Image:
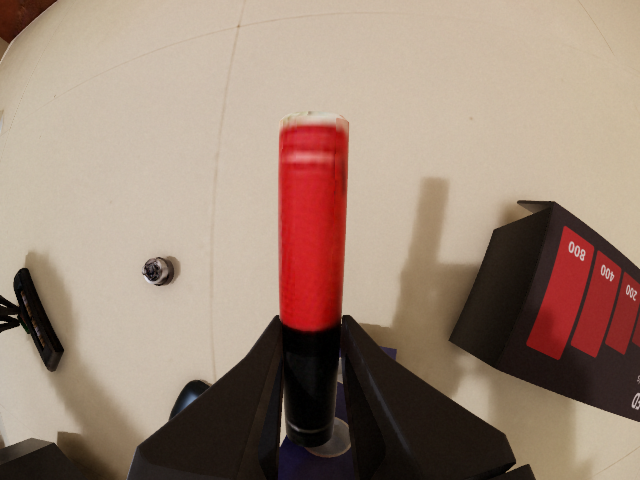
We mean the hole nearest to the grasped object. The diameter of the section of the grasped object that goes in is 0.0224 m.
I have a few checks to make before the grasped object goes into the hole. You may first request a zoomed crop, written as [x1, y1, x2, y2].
[160, 220, 390, 450]
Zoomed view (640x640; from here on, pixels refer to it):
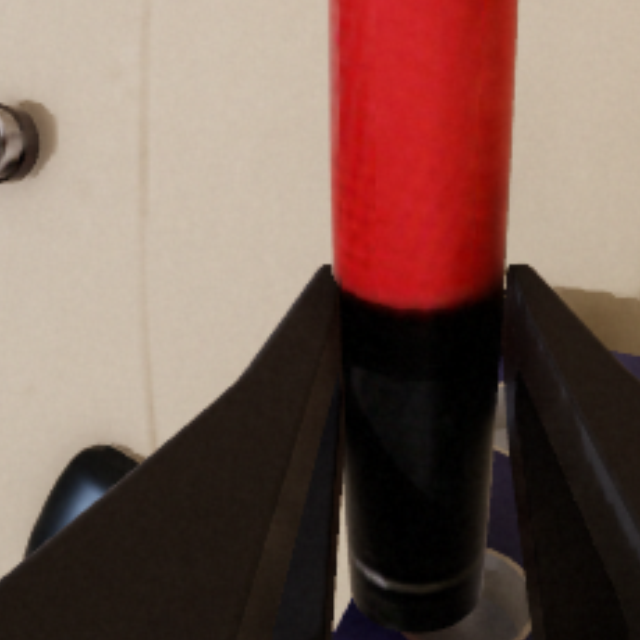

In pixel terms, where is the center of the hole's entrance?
[463, 599]

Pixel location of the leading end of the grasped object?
[415, 589]

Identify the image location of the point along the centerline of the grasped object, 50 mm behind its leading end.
[417, 360]

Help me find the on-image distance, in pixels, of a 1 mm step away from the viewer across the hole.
4.4

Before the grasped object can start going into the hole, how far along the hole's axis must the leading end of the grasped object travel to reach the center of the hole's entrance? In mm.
2.8 mm

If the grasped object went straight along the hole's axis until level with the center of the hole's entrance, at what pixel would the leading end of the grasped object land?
[414, 598]

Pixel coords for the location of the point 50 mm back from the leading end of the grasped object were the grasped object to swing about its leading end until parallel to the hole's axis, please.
[438, 379]

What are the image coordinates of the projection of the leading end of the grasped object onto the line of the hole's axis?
[465, 591]

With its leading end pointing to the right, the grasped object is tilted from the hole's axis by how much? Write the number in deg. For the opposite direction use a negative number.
4

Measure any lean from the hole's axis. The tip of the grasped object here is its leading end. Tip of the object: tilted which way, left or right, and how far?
4° to the right

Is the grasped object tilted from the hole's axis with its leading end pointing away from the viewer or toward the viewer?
Toward

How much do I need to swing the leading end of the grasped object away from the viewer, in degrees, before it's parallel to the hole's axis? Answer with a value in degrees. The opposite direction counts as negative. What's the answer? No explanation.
4
